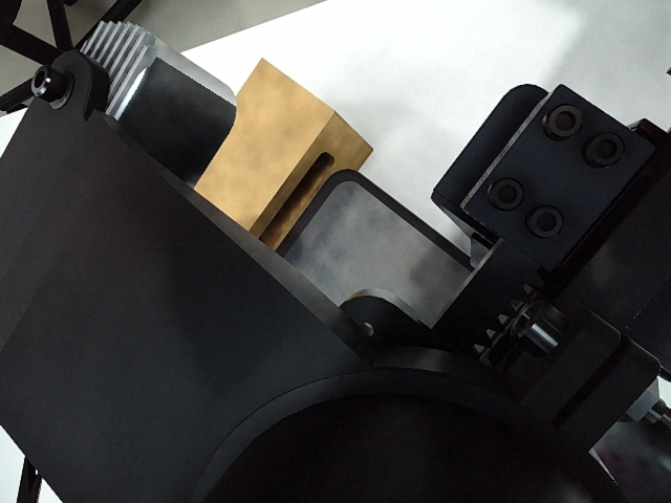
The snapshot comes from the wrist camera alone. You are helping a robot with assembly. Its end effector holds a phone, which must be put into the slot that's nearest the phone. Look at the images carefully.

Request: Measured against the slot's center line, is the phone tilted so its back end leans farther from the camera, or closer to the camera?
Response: Closer
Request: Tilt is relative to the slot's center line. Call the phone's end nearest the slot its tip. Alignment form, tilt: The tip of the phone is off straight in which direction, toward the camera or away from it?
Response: The tip is off straight by 9° away from the camera.
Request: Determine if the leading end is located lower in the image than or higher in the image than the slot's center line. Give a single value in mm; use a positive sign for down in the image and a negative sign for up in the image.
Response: -4.3
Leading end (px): (292, 232)
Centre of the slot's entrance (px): (274, 230)
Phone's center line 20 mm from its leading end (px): (322, 260)
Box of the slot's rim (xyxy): [212, 149, 337, 301]
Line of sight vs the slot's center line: 63°
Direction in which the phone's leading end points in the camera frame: [-0.65, -0.59, 0.47]
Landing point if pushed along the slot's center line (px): (281, 222)
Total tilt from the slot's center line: 9°
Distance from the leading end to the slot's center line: 4.4 mm
